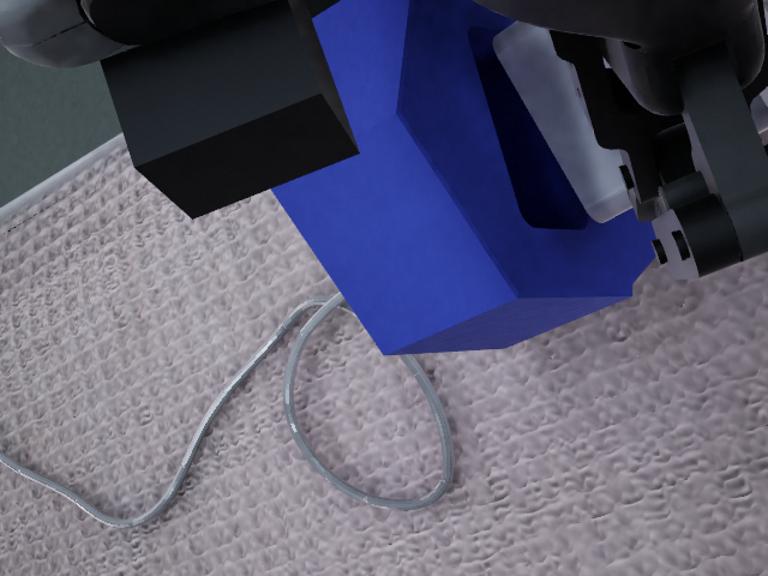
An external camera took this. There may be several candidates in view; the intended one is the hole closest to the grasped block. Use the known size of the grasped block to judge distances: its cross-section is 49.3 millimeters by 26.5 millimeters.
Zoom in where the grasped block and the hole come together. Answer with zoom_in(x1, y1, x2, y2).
zoom_in(370, 0, 730, 360)
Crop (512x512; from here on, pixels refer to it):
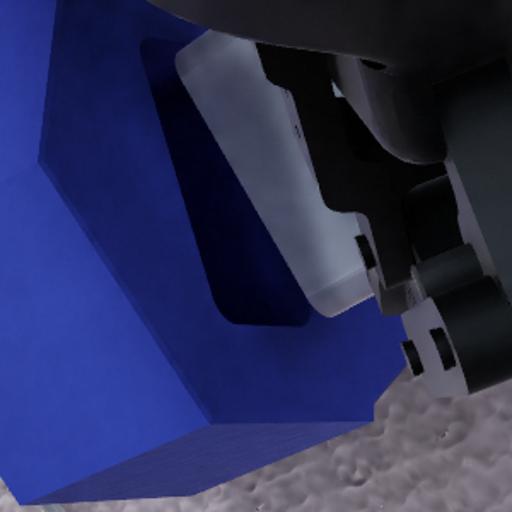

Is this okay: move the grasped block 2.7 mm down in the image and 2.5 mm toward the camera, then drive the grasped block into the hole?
No. That move goes the wrong way. Tilt the grasped block's back end 5 degrees down in the image, pivoting on its leading end. Roll it 16 degrees clockwise, as seen from its back end. Move the grasped block 2.7 mm up in the image and 2.5 mm toward the camera. Then guide it straight in.

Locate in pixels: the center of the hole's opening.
[226, 182]

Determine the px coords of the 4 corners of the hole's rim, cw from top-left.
[133, 33], [231, 52], [316, 327], [220, 323]

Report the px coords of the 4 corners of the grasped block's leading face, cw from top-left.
[166, 54], [244, 31], [391, 285], [321, 323]

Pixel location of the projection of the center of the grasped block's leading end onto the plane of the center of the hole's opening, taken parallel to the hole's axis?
[240, 193]

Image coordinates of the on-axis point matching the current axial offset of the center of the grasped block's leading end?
[267, 161]

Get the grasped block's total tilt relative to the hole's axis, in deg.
5 degrees
